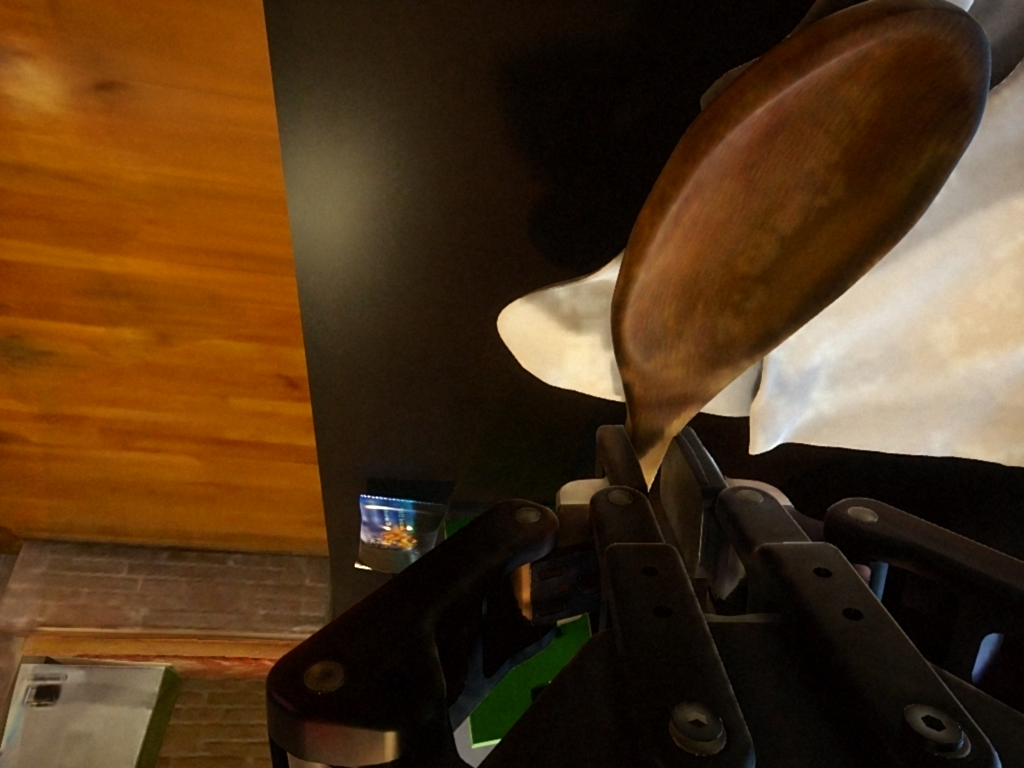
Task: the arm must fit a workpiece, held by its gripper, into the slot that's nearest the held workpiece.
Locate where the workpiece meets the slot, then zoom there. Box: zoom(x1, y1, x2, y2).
zoom(510, 590, 630, 710)
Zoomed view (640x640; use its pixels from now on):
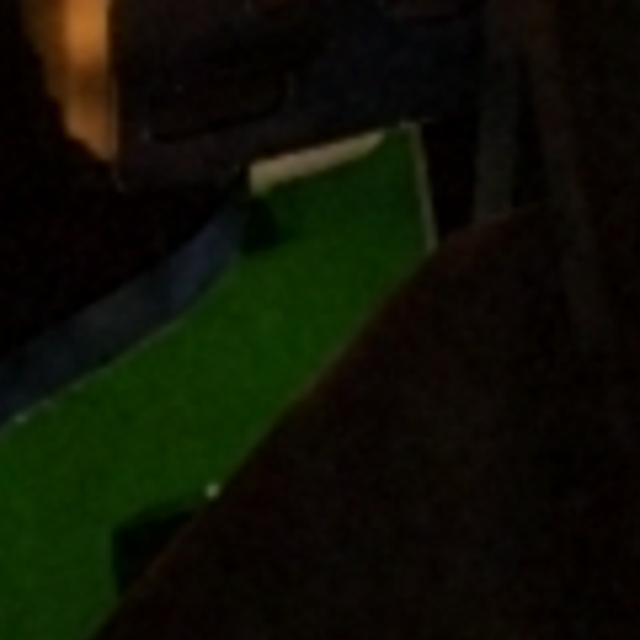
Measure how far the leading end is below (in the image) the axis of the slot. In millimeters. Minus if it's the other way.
-5.1
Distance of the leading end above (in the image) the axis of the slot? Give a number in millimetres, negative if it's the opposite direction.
5.1
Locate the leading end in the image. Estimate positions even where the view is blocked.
[253, 148]
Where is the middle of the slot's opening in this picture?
[176, 214]
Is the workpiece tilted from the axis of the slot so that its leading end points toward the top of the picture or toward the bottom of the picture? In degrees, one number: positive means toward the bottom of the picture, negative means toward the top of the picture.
0
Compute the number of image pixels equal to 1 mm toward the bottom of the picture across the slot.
11.0
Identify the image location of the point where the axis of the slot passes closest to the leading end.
[183, 203]
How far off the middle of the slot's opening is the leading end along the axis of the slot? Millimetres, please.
Can't tell exactly when looking along the axis: about 0 to 10 mm. A side view would settle it.
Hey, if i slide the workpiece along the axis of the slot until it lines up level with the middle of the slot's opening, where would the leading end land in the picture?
[246, 160]
